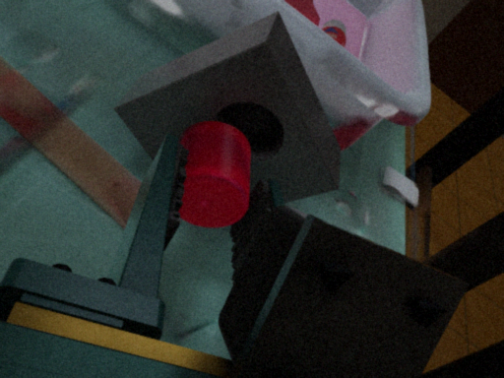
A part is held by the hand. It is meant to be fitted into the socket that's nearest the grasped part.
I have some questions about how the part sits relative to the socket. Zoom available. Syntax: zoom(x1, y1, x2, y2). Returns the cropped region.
zoom(90, 10, 320, 240)
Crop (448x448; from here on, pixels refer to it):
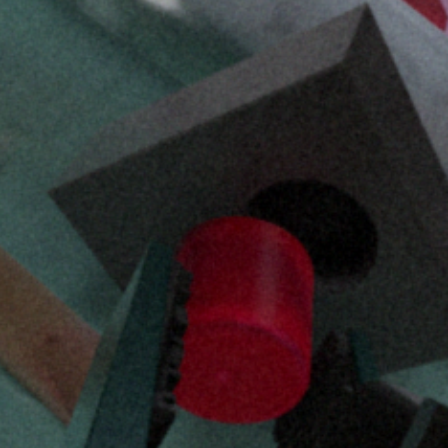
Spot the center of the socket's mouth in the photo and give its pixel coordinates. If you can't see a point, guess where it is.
(307, 240)
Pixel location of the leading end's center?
(243, 271)
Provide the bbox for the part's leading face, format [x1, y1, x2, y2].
[172, 215, 313, 320]
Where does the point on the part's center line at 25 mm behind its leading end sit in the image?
(228, 362)
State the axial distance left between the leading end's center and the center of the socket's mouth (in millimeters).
15.7 mm
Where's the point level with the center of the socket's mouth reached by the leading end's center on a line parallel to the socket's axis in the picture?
(261, 229)
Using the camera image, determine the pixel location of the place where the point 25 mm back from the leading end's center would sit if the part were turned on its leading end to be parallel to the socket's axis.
(208, 350)
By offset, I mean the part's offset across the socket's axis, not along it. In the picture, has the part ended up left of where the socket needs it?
Yes
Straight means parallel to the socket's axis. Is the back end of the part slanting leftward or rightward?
It slants rightward.
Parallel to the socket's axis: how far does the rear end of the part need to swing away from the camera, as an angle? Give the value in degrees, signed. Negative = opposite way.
-3
